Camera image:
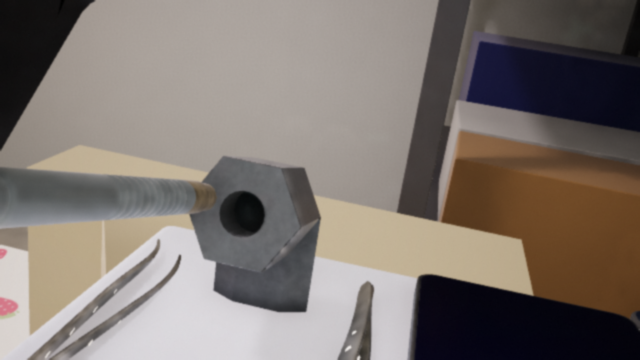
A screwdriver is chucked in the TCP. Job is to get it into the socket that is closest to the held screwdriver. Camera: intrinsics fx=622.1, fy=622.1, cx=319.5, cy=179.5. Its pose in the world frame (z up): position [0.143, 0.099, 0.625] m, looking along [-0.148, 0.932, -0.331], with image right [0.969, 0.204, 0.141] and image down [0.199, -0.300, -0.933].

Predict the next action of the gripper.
Swing the screwdriver's tail end 2.5° toward the bottom of the picture, pivoting on its leading end. Move the screwdriver 6.6 mm toward the bottom of the picture and 4.1 mm to the near side. Then slide it straight in.

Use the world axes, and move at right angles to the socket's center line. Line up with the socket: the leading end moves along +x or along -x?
+x

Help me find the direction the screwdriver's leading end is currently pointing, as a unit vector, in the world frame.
[0.01, 0.94, -0.33]

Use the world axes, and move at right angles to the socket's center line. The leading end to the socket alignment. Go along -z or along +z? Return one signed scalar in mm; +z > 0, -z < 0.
-4.3

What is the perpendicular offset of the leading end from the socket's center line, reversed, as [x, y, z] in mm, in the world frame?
[6.3, -1.3, -4.3]

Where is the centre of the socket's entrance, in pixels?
[241, 214]

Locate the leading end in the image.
[205, 197]

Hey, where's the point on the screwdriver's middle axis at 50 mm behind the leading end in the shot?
[113, 197]

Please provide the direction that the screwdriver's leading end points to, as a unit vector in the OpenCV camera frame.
[0.15, 0.03, 0.99]

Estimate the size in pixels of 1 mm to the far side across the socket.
3.4

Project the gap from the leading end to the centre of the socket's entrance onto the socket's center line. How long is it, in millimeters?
16.2 mm
